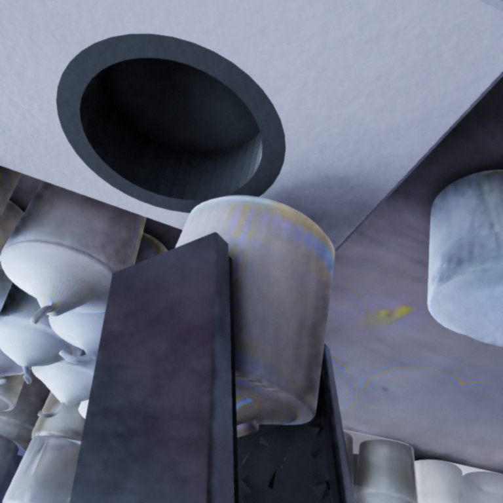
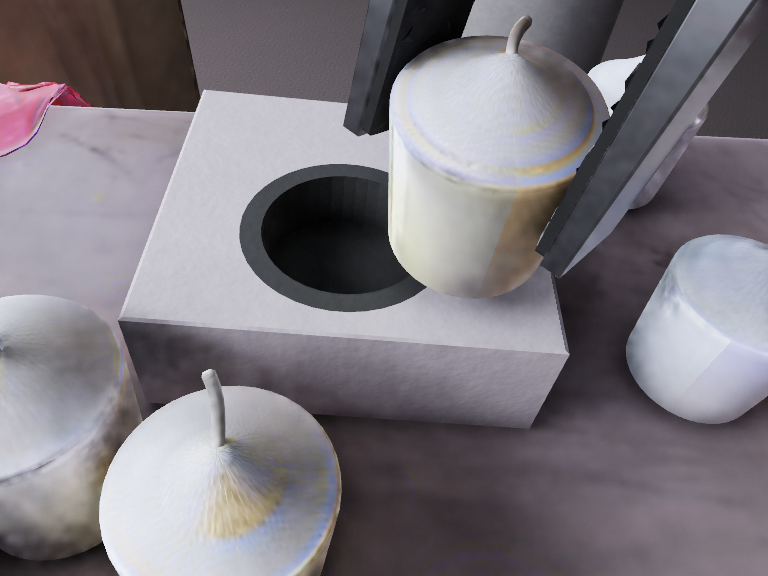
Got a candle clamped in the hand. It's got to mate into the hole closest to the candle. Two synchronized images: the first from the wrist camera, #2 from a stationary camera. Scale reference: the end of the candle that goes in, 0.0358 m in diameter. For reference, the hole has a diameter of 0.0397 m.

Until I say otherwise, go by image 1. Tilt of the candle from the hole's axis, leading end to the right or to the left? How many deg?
right, 4°
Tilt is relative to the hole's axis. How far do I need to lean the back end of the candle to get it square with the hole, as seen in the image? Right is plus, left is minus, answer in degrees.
4°
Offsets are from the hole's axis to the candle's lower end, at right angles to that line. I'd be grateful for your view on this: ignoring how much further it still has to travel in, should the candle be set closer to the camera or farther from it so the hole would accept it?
closer
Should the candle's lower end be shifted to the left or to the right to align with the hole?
left
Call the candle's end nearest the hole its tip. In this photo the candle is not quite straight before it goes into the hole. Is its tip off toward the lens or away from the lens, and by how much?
Toward the lens, 8°
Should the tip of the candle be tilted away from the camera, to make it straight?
Yes
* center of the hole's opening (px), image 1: (171, 138)
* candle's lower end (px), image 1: (262, 234)
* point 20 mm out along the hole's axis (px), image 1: (146, 208)
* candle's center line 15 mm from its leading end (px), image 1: (245, 292)
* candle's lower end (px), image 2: (465, 236)
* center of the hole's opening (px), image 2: (345, 230)
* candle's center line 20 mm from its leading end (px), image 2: (480, 175)
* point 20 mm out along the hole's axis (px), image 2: (350, 163)
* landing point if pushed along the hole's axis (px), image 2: (457, 266)
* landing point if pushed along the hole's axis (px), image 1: (268, 203)
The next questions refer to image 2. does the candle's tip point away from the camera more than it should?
yes
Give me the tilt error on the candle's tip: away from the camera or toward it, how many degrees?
Away from the camera, 9°
